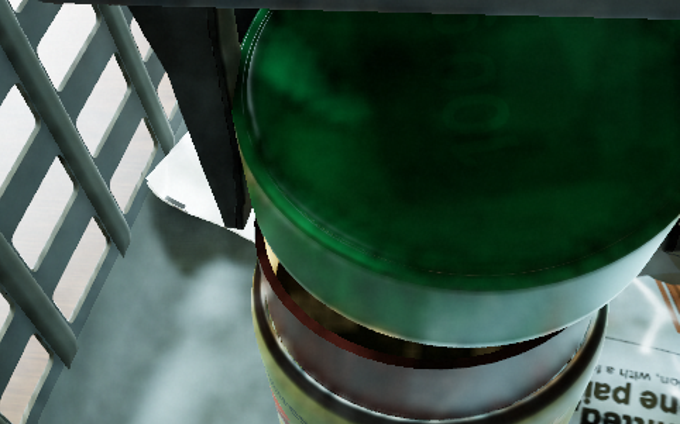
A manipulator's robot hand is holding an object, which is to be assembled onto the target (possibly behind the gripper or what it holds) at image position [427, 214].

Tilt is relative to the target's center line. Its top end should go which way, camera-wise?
Away from the camera.
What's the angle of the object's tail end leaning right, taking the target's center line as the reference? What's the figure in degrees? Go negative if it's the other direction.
3
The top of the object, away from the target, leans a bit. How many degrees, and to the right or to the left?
3° to the right
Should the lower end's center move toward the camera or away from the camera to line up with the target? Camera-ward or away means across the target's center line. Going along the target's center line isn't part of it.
toward
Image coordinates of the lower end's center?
(451, 157)
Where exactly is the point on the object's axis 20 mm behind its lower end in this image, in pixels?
(466, 75)
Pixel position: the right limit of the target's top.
(618, 225)
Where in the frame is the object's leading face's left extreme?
(250, 142)
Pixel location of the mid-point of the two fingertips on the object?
(444, 218)
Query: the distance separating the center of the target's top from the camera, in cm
14.6 cm
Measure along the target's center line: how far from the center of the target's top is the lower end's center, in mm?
9 mm
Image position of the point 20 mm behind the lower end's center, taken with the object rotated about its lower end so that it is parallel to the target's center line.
(460, 61)
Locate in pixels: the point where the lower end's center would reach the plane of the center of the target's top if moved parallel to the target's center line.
(447, 193)
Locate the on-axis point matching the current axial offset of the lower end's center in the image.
(430, 178)
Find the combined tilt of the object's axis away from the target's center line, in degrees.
8°
